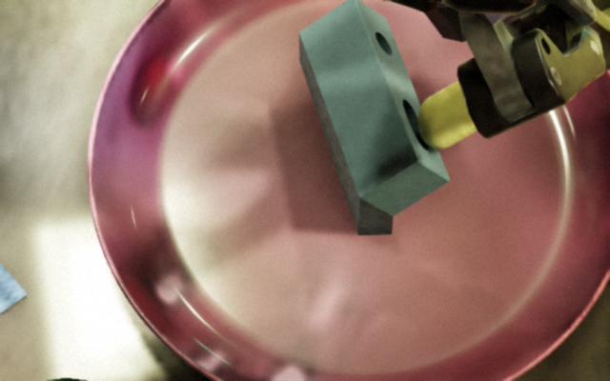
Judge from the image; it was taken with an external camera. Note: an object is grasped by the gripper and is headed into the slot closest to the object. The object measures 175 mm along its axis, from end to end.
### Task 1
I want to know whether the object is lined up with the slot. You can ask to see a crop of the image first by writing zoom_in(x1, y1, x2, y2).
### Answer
zoom_in(350, 80, 470, 200)
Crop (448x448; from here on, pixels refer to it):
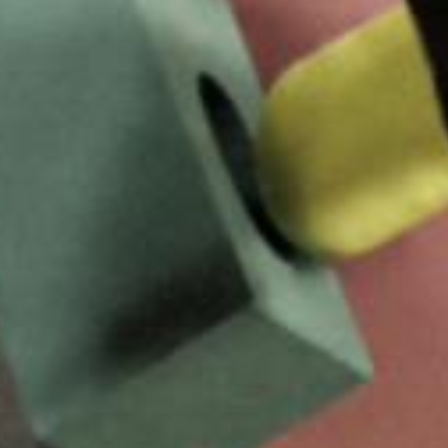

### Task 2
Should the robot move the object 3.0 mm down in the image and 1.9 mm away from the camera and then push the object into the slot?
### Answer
No. That move goes the wrong way. Tilt the object's tail end 3° up in the image and 6° away from the camera, pivoting on its leading end. Move the object 3.0 mm up in the image and 1.9 mm away from the camera. Then guide it straight in.
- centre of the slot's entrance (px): (245, 167)
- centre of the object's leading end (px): (264, 194)
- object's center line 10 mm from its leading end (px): (352, 145)
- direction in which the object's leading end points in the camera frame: [-0.78, 0.44, 0.46]
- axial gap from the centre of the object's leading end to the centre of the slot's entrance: 0.7 mm
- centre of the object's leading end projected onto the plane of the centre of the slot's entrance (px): (258, 198)
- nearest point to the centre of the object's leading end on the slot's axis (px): (251, 163)
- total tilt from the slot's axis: 7°
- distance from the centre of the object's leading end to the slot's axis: 3.6 mm
